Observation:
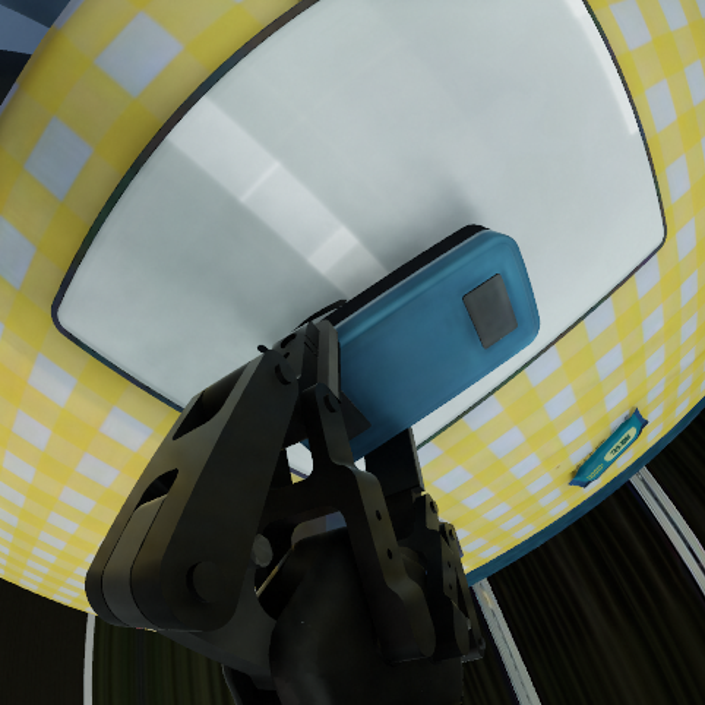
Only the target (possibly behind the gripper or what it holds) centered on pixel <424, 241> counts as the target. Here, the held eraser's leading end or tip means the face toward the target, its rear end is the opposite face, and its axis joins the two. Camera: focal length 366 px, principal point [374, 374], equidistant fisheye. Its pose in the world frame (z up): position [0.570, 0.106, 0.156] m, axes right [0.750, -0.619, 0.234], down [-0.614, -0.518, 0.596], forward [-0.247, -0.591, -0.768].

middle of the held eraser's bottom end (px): [397, 336]
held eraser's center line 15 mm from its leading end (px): [410, 354]
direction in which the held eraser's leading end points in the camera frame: [-0.29, -0.53, 0.79]
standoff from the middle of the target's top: 25 mm
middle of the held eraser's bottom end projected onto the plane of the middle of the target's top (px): [383, 310]
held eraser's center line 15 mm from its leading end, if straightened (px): [408, 356]

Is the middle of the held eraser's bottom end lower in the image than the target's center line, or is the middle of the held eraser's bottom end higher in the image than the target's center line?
lower

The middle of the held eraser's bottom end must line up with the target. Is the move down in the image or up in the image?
up

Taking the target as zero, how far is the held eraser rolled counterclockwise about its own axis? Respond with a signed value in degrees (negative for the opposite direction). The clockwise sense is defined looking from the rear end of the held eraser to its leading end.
-11

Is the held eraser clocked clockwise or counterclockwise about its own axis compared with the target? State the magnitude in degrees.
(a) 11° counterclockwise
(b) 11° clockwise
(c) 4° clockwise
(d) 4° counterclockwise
b

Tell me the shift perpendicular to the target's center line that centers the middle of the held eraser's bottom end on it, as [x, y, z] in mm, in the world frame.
[36.4, 14.0, 0.0]

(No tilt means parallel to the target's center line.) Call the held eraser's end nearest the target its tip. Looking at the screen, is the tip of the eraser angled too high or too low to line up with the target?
Too low

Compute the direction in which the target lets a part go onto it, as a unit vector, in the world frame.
[0.00, 0.00, -1.00]

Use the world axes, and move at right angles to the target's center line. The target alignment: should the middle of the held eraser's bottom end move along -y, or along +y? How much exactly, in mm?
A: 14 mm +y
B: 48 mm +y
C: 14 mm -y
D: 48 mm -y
A
